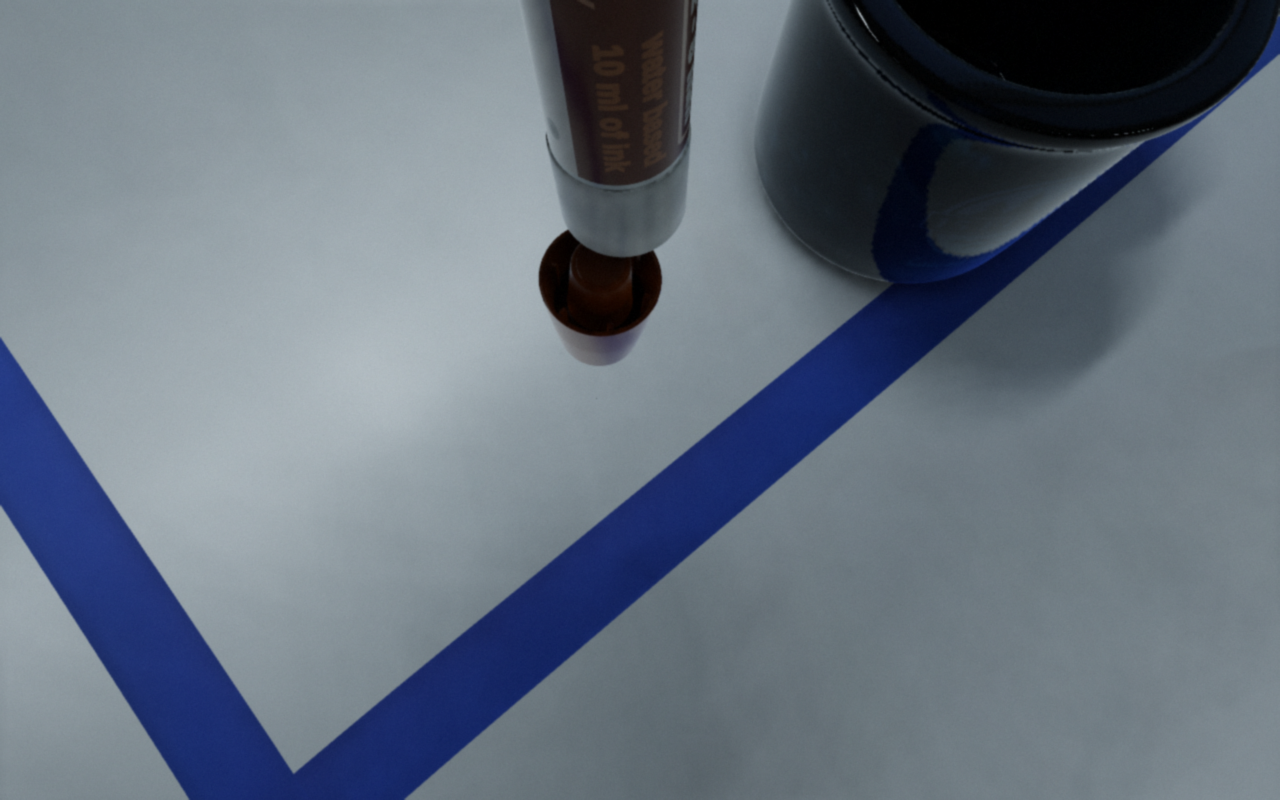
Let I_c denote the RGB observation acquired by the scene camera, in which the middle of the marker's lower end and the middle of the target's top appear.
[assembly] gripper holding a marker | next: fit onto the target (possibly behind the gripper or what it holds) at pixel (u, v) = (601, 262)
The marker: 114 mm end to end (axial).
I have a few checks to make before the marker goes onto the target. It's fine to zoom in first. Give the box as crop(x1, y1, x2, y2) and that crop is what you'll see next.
crop(430, 20, 780, 370)
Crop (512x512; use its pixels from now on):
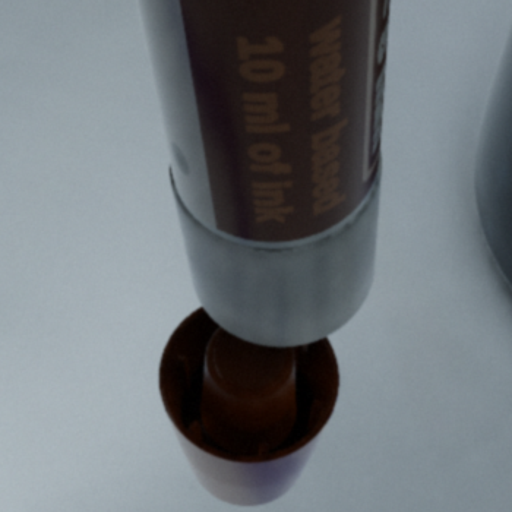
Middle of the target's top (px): [250, 354]
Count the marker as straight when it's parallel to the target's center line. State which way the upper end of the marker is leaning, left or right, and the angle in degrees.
Left, 5 degrees
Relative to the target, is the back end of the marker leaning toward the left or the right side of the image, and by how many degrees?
Toward the left side, 5 degrees
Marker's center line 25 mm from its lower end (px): [269, 84]
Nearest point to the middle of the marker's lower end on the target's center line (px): [250, 340]
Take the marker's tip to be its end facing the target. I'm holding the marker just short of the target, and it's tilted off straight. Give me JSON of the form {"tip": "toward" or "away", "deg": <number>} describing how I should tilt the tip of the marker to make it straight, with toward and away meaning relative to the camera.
{"tip": "away", "deg": 4}
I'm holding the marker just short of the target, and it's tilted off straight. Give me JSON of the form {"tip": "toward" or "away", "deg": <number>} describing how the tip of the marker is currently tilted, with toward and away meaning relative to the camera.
{"tip": "toward", "deg": 4}
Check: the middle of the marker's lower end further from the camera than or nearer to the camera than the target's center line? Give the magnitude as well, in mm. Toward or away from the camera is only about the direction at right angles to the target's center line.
Further, 8.0 mm
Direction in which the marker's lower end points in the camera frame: [0.02, 0.31, 0.95]
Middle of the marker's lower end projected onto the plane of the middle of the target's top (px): [281, 282]
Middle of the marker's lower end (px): [282, 266]
